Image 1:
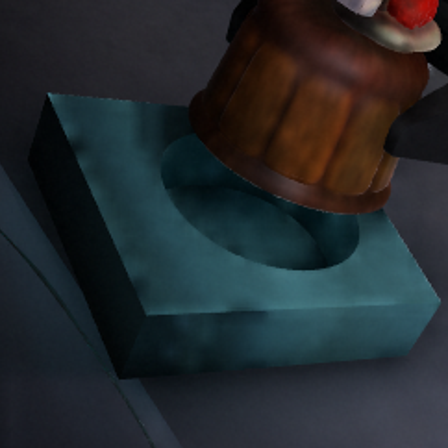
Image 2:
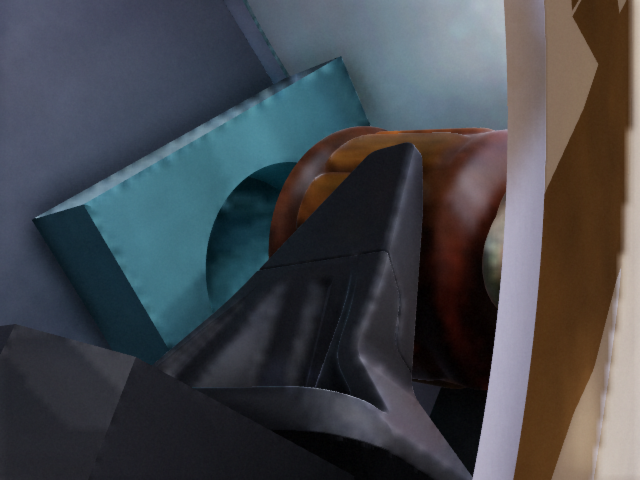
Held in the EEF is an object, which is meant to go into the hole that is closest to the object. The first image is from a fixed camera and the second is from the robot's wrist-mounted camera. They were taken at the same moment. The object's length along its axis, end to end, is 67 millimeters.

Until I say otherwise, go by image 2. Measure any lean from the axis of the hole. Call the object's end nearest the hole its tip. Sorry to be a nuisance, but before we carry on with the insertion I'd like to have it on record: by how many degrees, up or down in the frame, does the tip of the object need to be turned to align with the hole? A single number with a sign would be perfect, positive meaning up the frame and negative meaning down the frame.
-8°
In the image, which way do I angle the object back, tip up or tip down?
Tip down
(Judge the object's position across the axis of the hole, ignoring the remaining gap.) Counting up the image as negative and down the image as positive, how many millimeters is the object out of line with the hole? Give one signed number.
-5.1 mm
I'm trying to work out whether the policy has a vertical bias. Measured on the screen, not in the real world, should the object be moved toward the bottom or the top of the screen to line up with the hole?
Bottom
